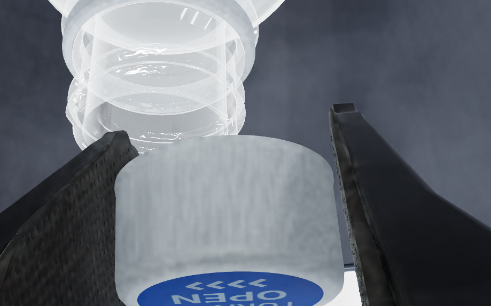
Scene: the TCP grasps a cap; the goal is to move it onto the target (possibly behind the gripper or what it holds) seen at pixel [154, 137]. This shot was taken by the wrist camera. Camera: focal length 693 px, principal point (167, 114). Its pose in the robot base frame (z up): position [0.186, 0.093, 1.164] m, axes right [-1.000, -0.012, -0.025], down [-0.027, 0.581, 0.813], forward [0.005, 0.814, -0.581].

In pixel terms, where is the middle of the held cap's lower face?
(222, 185)
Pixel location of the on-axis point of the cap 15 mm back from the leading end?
(229, 288)
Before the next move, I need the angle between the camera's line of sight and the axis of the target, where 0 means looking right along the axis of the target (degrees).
56 degrees
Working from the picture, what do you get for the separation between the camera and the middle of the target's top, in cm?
10.4 cm
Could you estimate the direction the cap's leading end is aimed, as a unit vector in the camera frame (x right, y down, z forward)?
[-0.01, -0.86, 0.50]
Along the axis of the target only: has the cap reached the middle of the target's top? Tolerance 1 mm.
no
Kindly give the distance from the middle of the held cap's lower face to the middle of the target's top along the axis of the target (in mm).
7.6 mm
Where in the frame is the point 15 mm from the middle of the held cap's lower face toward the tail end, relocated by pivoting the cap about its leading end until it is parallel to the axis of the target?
(225, 284)
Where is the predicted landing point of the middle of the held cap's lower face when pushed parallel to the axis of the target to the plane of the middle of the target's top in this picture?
(221, 141)
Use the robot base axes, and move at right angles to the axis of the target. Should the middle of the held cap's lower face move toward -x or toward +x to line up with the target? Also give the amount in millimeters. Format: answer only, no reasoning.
+x, 10.1 mm
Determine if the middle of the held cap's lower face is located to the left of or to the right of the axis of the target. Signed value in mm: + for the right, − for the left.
10.1
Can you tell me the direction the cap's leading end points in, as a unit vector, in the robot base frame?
[0.04, -0.09, -0.99]
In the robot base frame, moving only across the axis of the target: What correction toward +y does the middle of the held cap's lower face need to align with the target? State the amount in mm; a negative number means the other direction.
-0.5
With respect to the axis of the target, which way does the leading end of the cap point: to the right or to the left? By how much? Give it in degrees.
left, 2 degrees
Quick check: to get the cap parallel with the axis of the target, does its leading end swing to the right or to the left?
right
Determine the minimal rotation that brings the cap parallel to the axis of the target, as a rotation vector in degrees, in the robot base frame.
[5, 2, 0]
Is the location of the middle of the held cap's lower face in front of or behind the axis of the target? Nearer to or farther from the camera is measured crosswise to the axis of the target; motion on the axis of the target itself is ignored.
behind
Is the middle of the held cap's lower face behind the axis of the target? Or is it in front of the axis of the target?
behind
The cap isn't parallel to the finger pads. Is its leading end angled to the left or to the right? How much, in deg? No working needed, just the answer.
0 degrees
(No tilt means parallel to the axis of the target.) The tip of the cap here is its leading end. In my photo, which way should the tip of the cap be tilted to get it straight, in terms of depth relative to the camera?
Away from the camera
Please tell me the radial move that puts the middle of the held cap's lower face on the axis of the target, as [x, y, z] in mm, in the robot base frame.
[10.1, -0.5, 0.0]
